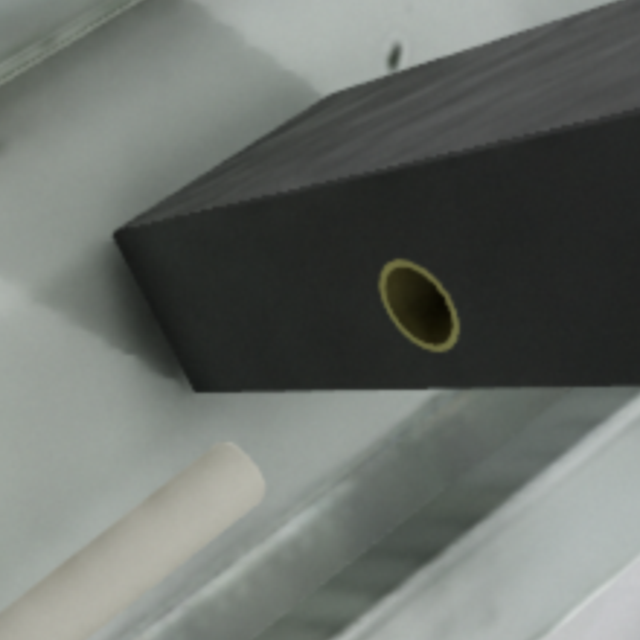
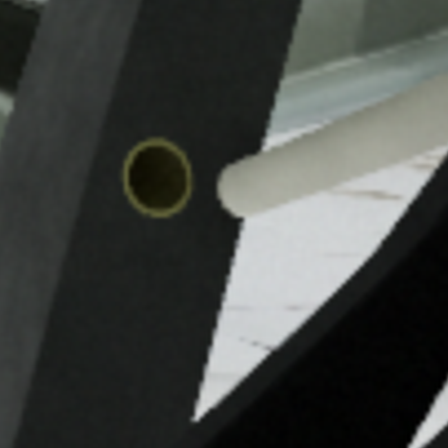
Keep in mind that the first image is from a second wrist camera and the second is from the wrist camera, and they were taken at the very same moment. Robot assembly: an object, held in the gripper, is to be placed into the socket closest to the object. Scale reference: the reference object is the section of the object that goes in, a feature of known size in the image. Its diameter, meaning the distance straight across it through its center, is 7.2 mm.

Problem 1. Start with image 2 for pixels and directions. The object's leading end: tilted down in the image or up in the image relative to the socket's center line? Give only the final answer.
Down

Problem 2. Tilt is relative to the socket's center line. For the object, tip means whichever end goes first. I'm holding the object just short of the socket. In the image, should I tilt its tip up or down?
Up

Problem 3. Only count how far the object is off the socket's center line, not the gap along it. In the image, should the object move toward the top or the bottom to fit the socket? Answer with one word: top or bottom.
top

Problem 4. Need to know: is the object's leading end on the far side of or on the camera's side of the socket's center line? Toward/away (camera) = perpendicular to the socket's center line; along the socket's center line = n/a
Camera's side

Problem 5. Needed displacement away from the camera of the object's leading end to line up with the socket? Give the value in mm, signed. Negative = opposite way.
3.9

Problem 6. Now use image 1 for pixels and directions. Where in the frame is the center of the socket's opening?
x=418, y=306

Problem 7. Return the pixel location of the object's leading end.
x=243, y=468

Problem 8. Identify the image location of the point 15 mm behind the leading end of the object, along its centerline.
x=128, y=558

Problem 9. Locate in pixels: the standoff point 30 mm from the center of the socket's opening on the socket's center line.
x=208, y=454

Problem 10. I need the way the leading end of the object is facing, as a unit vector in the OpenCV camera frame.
[0.78, -0.59, 0.21]

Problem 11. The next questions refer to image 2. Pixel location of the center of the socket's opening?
x=158, y=178

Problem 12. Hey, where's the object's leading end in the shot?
x=241, y=190

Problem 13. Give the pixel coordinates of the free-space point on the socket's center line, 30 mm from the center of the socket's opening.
x=262, y=156

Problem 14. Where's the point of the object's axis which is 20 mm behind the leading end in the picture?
x=318, y=160

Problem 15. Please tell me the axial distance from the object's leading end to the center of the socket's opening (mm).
29.7

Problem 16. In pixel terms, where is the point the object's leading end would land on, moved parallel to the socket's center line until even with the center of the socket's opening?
x=139, y=208

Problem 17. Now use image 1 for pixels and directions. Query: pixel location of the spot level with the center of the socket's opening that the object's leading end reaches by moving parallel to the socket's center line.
x=456, y=316

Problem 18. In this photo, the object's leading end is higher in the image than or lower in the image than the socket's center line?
Lower

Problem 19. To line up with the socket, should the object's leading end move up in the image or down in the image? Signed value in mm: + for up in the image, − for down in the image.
3.2
